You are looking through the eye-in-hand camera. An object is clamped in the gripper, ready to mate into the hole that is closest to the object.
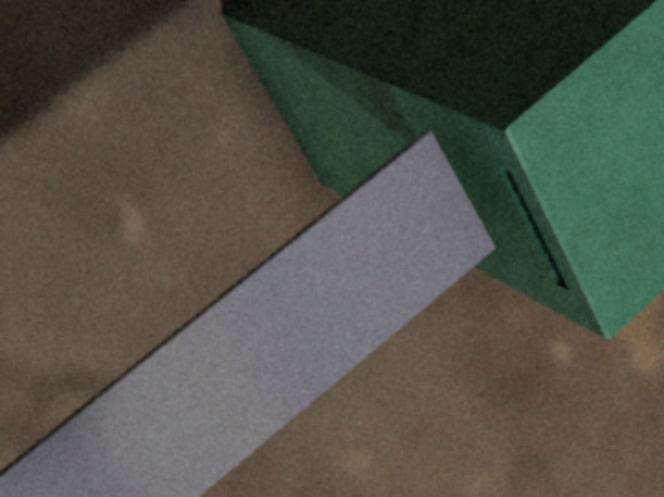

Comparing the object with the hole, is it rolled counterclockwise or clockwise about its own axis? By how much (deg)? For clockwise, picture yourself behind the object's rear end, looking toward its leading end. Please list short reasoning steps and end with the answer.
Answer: Across its leading end, its midline runs from (429, 130) to (493, 246)
Matched to the hole, that would run from (433, 131) to (489, 244)
So it's rolled about 5° counterclockwise
So: Counterclockwise, 5°

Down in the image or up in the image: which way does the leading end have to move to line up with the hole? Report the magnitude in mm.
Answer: Down, 10.0 mm
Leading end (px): (462, 189)
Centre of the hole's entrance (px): (534, 229)
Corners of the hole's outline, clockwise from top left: (496, 165), (510, 171), (569, 291), (556, 284)
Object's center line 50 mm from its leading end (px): (159, 437)
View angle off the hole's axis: 71°
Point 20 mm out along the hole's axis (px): (422, 327)
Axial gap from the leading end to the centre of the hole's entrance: 4.4 mm
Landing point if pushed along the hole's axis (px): (487, 168)
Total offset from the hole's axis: 10.2 mm
